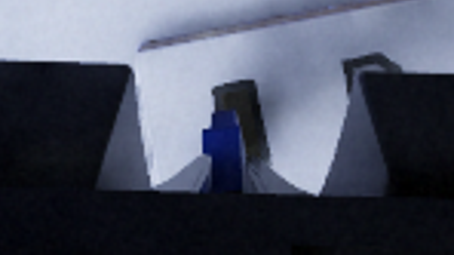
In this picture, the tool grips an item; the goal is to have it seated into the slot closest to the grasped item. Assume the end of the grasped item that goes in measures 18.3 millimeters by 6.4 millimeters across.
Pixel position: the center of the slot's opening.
[241, 127]
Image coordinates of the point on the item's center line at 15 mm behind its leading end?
[228, 178]
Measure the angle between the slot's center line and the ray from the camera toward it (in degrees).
20.3 degrees
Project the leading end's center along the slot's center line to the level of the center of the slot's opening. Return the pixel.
[229, 137]
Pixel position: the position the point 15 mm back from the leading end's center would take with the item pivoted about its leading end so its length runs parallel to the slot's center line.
[227, 166]
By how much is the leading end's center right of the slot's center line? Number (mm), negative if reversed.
-2.9
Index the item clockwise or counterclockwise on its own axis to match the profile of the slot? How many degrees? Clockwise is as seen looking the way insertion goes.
Counterclockwise, 1.1 degrees
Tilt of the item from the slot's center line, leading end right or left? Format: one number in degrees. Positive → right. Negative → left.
-0.9
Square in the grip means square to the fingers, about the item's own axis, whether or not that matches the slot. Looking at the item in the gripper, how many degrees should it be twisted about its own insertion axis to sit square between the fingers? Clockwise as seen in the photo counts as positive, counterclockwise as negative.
11.8°
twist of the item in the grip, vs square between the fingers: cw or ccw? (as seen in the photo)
ccw
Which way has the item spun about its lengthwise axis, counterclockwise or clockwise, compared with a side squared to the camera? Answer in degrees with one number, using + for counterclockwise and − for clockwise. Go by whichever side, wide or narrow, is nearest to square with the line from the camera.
11.9
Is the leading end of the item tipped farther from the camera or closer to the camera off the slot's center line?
Closer
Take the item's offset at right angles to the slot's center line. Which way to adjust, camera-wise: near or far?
Near.
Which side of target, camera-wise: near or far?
Far.
